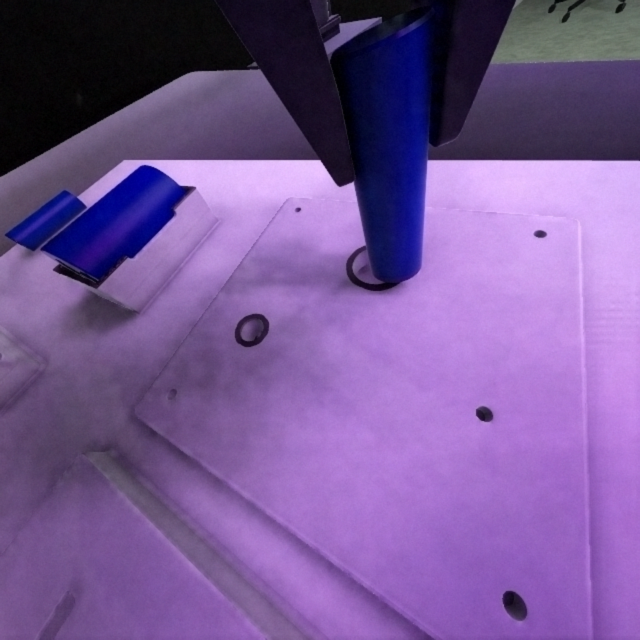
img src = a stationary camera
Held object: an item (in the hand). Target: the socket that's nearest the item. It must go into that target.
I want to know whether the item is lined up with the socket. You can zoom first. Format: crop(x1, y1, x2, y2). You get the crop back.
crop(220, 30, 610, 420)
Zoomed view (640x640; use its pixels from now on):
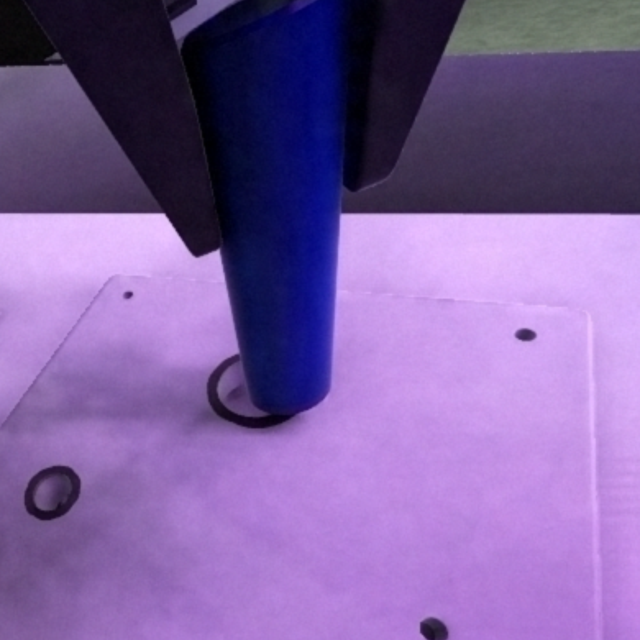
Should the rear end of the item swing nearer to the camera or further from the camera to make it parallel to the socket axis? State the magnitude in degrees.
nearer, 3°
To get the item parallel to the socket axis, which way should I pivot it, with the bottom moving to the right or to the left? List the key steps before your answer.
Bottom at (287, 386)
30 mm back along its center line: (276, 224)
If it were straight, that would be at (304, 226)
The difference has a component of 28.2 px to the left
At about 8.08 px/mm, that's 28.2 / 8.08 = 3.5 mm
Its rear end leans asin(3.5 / 30) = 7° that way, so its bottom points to the right
Answer: left
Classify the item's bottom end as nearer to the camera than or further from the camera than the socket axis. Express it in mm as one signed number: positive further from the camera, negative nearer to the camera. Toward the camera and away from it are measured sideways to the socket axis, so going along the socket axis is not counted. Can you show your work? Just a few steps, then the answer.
Bottom at (287, 386), socket at (257, 385)
Gap along the axis ≈ 3.3 mm
Pushed straight in, it lands at (286, 397)
Its miss has a component of 12.5 px nearer to the camera
Scale that way ≈ 3.68 px/mm
Offset = 12.5 / 3.68 = 3.4 mm
Answer: -3.4
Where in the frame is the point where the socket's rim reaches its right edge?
(300, 384)
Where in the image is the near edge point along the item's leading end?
(286, 416)
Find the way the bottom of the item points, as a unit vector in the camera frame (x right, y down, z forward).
[0.31, 0.53, 0.78]
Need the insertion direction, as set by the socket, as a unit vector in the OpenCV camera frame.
[0.21, 0.48, 0.85]
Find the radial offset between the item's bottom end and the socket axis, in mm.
6.9 mm
